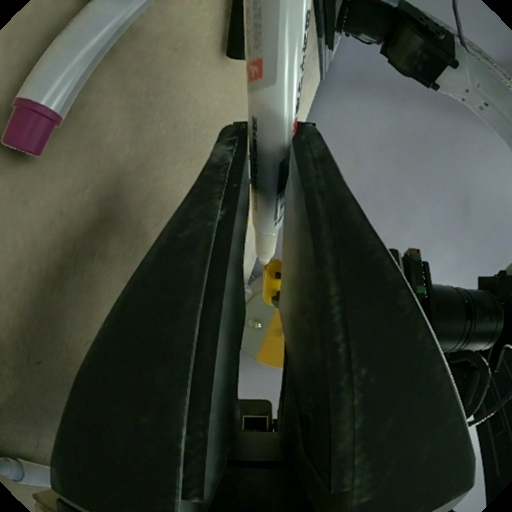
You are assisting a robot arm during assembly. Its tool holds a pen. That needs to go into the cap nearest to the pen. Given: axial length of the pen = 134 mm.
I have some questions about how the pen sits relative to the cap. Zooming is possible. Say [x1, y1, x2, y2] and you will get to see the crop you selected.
[210, 210, 310, 310]
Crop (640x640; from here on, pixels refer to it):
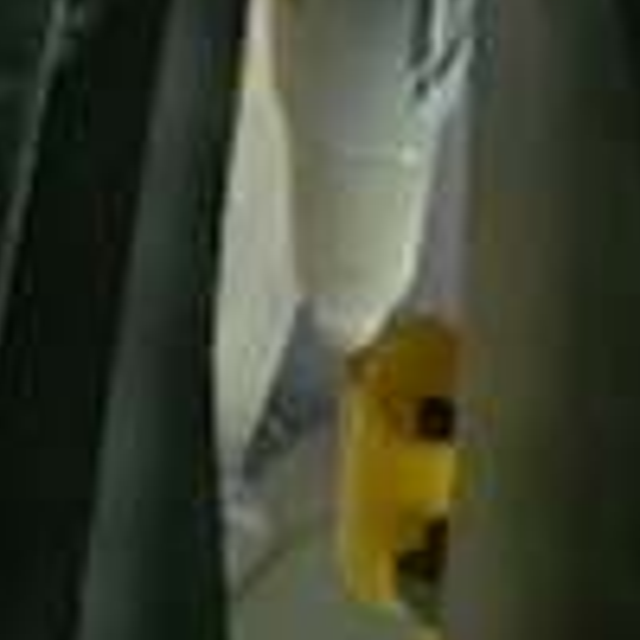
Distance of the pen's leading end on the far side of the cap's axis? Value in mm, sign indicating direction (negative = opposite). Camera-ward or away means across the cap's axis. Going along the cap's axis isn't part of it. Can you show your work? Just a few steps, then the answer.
Leading end at (346, 350), cap at (432, 381)
Gap along the axis ≈ 0.8 mm
Pushed straight in, it lands at (346, 355)
Its miss has a component of 17.2 px away from the camera
Scale that way ≈ 12.72 px/mm
Offset = 17.2 / 12.72 = 1.4 mm
Answer: +1.4
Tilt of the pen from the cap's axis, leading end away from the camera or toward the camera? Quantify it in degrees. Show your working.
If it were straight, the pen would be seen about 25° from end-on
It's seen about 25° from end-on
Its tail end leans 25 - 25 = 0°
Answer: 0 deg
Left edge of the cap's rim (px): (366, 374)
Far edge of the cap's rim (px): (437, 322)
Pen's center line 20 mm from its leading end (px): (355, 207)
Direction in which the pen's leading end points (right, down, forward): [0.00, 0.46, 0.89]
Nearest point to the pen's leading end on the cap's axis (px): (432, 377)
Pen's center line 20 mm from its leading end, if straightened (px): (352, 208)
